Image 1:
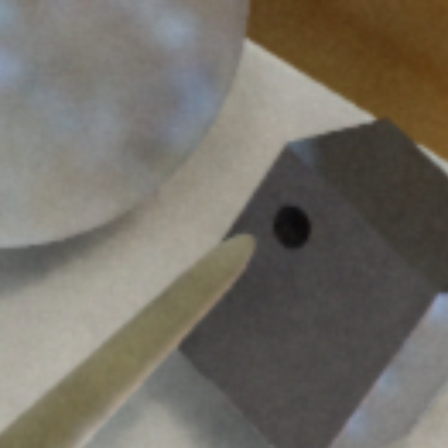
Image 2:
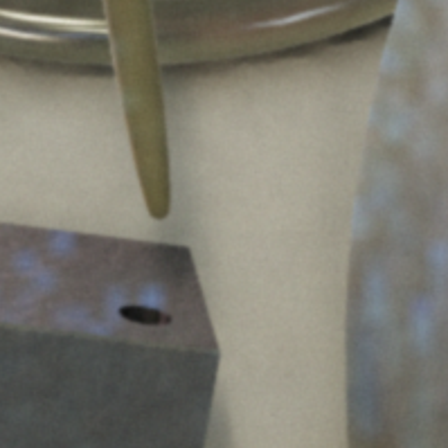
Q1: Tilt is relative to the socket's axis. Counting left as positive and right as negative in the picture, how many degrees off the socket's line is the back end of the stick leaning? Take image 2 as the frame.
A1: 15°
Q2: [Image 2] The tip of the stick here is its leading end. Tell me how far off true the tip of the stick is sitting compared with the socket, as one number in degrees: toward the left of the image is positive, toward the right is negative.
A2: -15°
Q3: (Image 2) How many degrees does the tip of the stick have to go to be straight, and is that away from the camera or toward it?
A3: 19°, toward the camera
